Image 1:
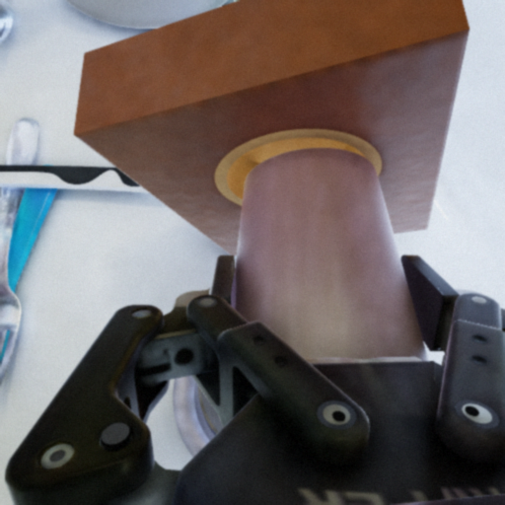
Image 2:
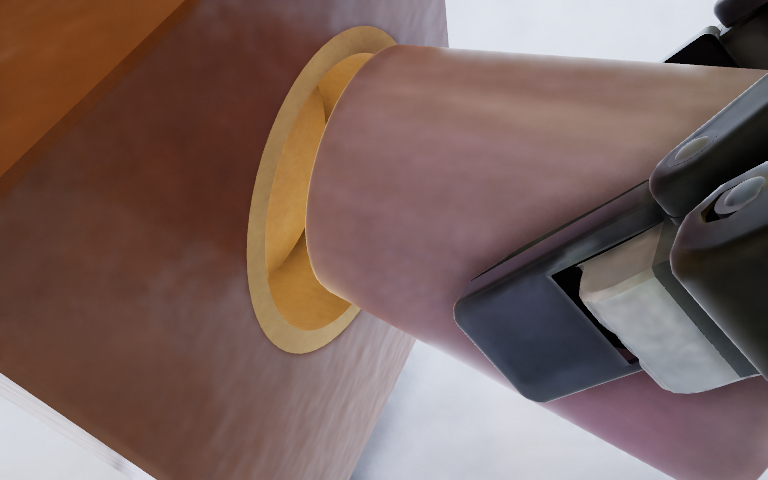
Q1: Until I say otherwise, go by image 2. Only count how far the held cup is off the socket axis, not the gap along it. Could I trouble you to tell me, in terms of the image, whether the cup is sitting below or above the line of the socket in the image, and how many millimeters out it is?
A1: Above, 6.6 mm

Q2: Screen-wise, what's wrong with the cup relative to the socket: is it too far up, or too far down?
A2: It's too far up on the screen.

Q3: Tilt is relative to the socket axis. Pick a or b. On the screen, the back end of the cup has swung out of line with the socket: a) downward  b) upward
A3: a

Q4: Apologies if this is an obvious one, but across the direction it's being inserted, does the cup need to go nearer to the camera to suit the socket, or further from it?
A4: nearer

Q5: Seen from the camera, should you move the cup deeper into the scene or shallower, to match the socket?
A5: Shallower

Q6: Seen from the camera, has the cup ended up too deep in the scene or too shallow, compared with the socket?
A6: Too deep
